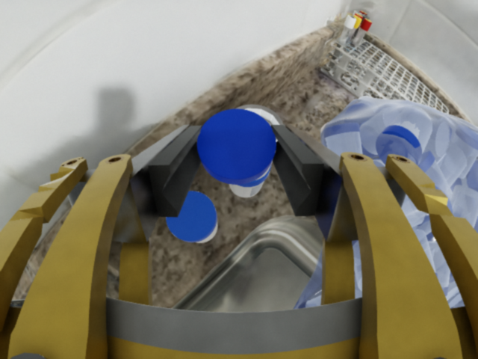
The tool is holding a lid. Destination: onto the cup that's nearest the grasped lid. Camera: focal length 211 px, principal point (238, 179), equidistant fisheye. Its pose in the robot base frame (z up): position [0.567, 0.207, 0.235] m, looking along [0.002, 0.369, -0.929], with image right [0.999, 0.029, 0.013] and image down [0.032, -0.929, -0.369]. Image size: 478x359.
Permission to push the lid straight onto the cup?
No. Tilt the lid's rear end 5° farther from the camera, pivoting on its bottom. Move the lid 10.4 mm right and 25.0 mm farther from the camera. Then push it straight on.
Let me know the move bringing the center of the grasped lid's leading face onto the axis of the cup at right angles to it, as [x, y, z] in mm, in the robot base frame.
[11.7, 24.4, 0.0]
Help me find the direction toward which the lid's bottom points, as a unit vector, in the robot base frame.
[0.00, 0.08, -1.00]
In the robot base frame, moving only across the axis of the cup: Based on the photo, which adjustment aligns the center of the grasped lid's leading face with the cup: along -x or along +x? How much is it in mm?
+x, 11.7 mm
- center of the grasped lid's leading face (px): (236, 148)
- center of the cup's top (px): (254, 128)
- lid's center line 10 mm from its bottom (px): (236, 140)
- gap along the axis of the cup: 12.8 mm
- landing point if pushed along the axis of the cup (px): (236, 158)
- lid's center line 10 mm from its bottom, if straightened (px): (236, 139)
